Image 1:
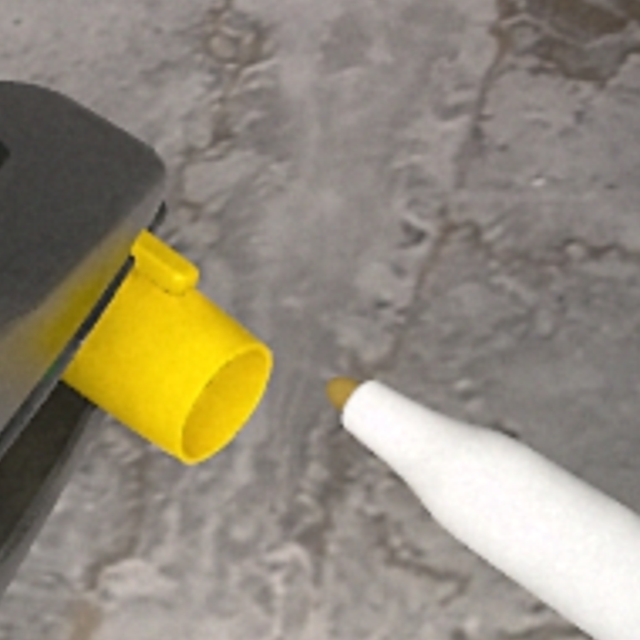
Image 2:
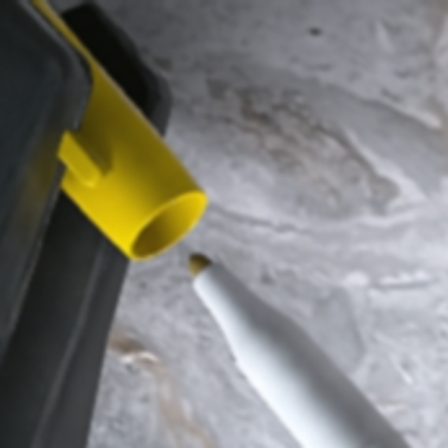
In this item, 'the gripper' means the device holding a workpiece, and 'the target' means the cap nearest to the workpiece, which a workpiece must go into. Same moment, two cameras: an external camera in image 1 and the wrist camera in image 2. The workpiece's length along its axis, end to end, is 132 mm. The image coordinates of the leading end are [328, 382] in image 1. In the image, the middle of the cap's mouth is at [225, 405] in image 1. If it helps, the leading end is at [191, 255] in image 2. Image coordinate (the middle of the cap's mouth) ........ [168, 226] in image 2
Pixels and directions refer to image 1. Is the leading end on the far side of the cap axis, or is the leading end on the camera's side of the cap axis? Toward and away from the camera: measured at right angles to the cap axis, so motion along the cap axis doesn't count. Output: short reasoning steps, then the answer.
Image 1: leading end at [328, 382], cap at [225, 405]
Image 2: leading end at [191, 255], cap at [168, 226]
Let g be the gap along the axis, d the offset away from image 1's camera, and s the offset downward in image 1
s ≈ -5.8 mm
In image 1 it looks 5.1 mm out along the axis: 0.92 g + 0.39 d + 0.01 s = 5.1
In image 2 it looks -0.2 mm across the axis (right is positive): 0.95 d - 0.3 s = -0.2
Solving: g = 6.5 mm, d = -2.0 mm
Final answer: Camera's side

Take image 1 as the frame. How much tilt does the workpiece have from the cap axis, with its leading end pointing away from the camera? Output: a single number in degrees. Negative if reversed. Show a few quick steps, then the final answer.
If it were straight, the workpiece would be seen about 70° from end-on
It's seen about 69° from end-on
Its tail end leans 70 - 69 = 1° towards the camera, so its leading end points away from the camera
Final answer: 1

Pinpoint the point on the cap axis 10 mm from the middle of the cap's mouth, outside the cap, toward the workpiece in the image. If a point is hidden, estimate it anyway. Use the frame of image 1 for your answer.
[327, 478]

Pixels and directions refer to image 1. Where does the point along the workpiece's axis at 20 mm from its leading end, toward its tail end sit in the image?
[556, 536]

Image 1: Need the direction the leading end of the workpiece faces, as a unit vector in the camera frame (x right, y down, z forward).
[-0.74, -0.55, 0.38]

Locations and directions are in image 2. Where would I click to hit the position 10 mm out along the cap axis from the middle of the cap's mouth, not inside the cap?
[226, 292]

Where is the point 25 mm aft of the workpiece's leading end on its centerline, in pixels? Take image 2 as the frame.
[340, 428]

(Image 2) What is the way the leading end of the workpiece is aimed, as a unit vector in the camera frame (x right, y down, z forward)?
[-0.65, -0.74, 0.17]

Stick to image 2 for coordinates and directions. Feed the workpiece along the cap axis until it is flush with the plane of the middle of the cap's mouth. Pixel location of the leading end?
[152, 211]

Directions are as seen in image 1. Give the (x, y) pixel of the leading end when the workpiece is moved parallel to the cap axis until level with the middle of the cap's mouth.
[261, 336]

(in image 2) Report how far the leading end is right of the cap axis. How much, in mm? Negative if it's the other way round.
-0.2
